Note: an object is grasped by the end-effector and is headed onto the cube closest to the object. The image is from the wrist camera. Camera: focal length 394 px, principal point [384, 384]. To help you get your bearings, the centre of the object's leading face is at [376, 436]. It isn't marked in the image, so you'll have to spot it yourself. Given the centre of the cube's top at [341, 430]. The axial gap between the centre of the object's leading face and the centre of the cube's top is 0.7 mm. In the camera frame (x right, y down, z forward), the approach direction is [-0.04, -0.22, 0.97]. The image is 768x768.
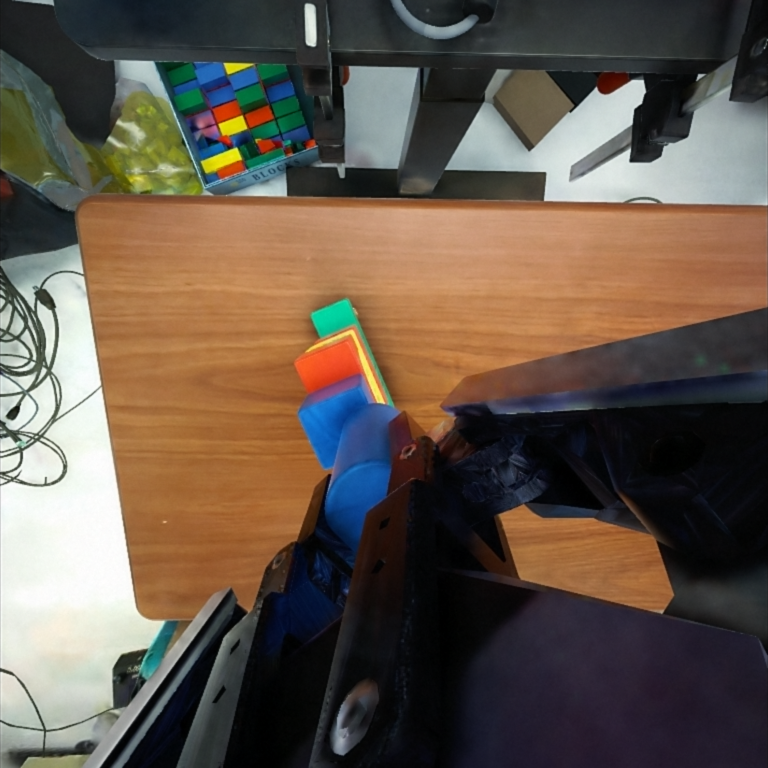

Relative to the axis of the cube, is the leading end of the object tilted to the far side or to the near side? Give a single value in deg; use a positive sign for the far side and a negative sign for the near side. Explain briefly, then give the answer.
Leading end at [376, 436]
50 mm back along its center line: [376, 492]
If it were straight, that would be at [379, 495]
The difference has a component of 2.0 px to the near side
At about 3.04 px/mm, that's 2.0 / 3.04 = 0.7 mm
Its rear end leans asin(0.7 / 50) = 1° that way, so its leading end points to the far side
Answer: 1
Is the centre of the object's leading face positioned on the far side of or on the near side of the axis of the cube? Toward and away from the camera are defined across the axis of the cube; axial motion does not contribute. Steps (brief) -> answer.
Leading end at [376, 436], cube at [341, 430]
Gap along the axis ≈ 0.7 mm
Pushed straight on, it lands at [376, 436]
Its miss has a component of 3.6 px to the far side
Scale that way ≈ 2.23 px/mm
Offset = 3.6 / 2.23 = 1.6 mm
Answer: Far side
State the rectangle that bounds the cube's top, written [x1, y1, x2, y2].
[294, 385, 387, 472]
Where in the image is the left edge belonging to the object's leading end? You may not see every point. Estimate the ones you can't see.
[341, 433]
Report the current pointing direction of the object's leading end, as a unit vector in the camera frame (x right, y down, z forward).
[-0.02, -0.21, 0.98]
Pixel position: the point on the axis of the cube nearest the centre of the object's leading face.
[341, 430]
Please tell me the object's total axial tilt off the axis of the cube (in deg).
1°
